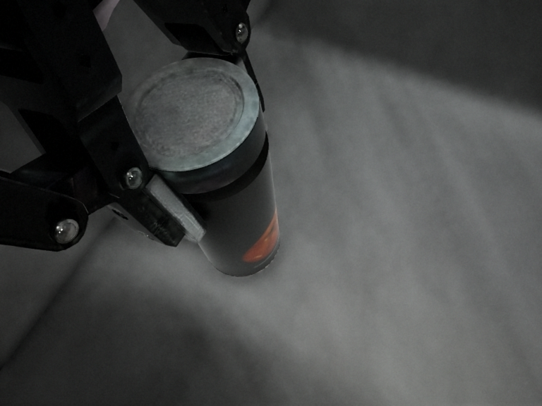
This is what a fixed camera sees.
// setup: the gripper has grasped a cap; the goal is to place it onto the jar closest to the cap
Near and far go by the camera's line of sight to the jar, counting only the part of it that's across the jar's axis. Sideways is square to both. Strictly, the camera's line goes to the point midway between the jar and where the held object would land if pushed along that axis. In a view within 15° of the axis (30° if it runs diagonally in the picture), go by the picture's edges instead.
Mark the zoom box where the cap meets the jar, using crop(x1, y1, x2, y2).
crop(90, 60, 310, 280)
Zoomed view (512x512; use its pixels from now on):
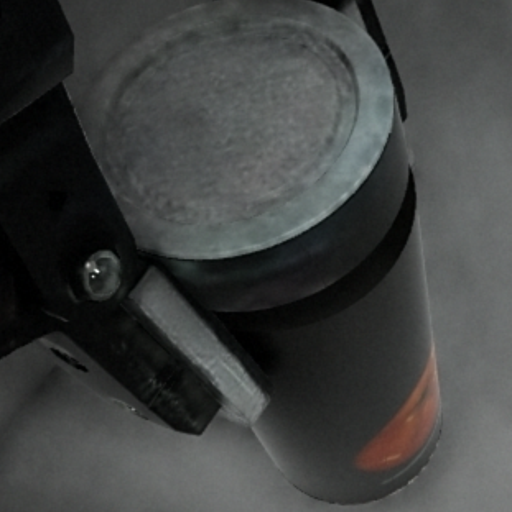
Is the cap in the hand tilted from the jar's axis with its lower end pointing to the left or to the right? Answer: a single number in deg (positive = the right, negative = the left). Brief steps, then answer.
Lower end at [257, 178]
10 mm back along its center line: [234, 128]
If it were straight, that would be at [239, 130]
The difference has a component of 4.4 px to the left
At about 8.21 px/mm, that's 4.4 / 8.21 = 0.5 mm
Its top leans asin(0.5 / 10) = 3° that way, so its lower end points to the right
=> 3
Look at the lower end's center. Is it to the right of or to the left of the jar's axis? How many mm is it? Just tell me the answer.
Left, 0.9 mm
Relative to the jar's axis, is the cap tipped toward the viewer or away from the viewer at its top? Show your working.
Lower end at [257, 178]
10 mm back along its center line: [234, 128]
If it were straight, that would be at [239, 130]
The difference has a component of 3.8 px away from the viewer
At about 6.41 px/mm, that's 3.8 / 6.41 = 0.6 mm
Its top leans asin(0.6 / 10) = 3° that way, so its lower end points toward the viewer
=> Away
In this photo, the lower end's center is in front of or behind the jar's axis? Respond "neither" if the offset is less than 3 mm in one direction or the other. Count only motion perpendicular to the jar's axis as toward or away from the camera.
neither
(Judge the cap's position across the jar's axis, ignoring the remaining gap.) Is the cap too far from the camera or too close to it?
Too close to the camera, by 1.5 mm.
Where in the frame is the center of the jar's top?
[274, 204]
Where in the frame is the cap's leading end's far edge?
[220, 75]
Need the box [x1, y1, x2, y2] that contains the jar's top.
[134, 92, 416, 331]
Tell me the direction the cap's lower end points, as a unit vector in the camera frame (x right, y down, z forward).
[0.13, 0.46, 0.88]
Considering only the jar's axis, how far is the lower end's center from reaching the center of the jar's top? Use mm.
8.7 mm
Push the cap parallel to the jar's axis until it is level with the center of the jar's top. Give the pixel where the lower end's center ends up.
[271, 214]
